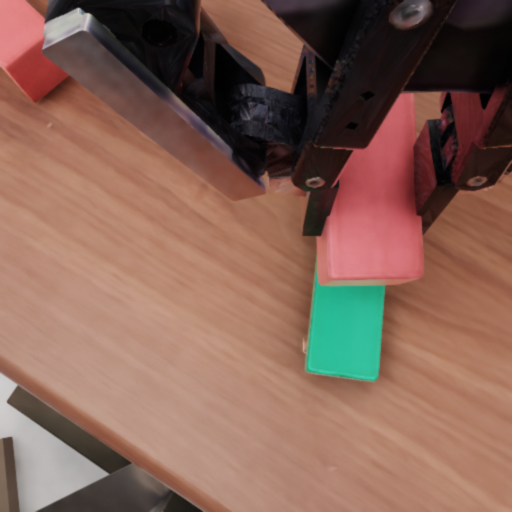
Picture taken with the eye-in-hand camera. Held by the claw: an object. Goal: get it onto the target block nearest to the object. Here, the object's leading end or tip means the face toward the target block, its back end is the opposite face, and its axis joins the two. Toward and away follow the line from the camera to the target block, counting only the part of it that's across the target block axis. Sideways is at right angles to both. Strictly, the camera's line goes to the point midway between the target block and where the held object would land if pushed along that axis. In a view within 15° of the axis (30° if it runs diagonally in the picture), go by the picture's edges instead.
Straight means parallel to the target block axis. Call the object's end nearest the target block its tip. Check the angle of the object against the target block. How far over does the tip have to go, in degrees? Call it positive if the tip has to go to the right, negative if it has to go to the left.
+5.3°
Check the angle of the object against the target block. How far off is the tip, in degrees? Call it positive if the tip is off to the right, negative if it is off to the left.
-5.3°
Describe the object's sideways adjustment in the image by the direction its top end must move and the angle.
Left, 5.3°
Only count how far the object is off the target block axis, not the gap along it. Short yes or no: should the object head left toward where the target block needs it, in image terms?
No
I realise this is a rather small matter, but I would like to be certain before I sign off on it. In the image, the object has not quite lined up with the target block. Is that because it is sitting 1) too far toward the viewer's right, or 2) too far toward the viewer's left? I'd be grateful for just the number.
2
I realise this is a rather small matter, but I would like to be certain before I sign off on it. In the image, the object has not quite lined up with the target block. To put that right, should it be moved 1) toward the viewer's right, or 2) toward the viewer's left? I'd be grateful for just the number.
1
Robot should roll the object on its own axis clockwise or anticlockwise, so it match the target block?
clockwise
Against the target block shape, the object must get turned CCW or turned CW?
CW
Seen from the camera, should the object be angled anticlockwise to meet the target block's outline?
No
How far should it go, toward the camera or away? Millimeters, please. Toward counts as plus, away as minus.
+12.8 mm
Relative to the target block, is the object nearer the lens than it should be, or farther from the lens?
Farther
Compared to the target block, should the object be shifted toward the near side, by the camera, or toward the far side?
Toward the near side, 12.8 mm.
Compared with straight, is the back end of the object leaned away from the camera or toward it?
Toward the camera
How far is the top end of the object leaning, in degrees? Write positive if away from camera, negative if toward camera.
-6.5°
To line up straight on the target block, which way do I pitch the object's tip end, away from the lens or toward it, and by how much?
Toward the lens, 6.5°
